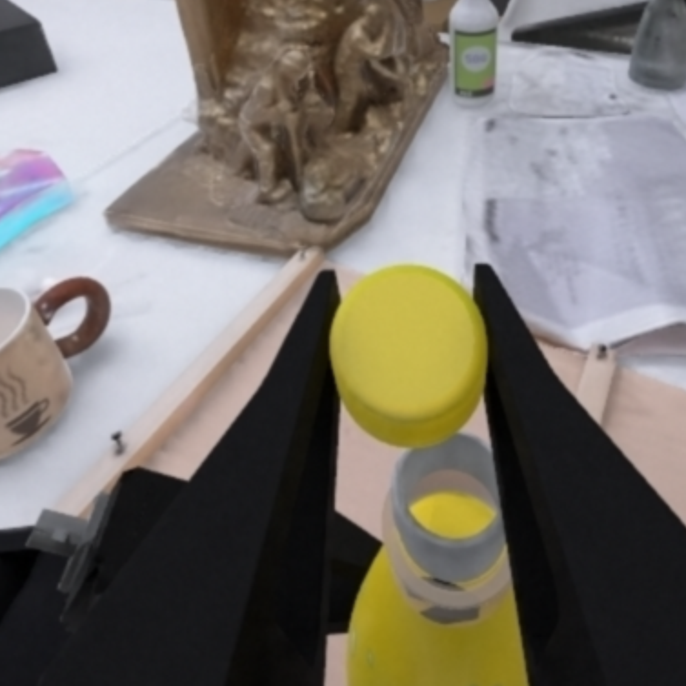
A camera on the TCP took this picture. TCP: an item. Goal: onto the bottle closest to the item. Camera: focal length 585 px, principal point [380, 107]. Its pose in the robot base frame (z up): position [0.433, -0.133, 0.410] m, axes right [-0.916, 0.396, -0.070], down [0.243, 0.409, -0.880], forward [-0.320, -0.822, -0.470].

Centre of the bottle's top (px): [451, 482]
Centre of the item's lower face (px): [410, 364]
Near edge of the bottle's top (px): [455, 548]
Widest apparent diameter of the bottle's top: 123 px
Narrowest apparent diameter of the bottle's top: 113 px
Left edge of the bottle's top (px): [392, 482]
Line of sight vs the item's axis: 17°
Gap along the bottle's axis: 27.4 mm
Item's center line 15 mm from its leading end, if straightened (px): [406, 313]
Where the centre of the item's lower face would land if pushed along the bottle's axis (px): [415, 444]
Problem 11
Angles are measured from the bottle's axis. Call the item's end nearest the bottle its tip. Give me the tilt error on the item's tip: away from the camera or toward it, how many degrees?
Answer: Away from the camera, 21°
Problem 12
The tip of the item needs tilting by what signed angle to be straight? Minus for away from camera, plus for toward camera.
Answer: +21°
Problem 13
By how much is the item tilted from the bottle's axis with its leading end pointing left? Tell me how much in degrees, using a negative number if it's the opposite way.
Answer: 1
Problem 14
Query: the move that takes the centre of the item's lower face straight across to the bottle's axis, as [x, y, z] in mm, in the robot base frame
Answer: [-3.2, 10.9, 0.0]
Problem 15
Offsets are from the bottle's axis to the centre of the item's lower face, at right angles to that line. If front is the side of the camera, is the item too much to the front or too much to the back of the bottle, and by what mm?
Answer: Too much to the back, 8.5 mm.
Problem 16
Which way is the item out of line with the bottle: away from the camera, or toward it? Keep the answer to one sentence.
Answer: It is out of line away from the camera.
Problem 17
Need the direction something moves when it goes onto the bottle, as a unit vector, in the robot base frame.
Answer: [0.00, 0.00, -1.00]
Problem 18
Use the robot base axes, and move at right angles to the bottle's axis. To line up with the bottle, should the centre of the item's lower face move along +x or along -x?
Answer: -x
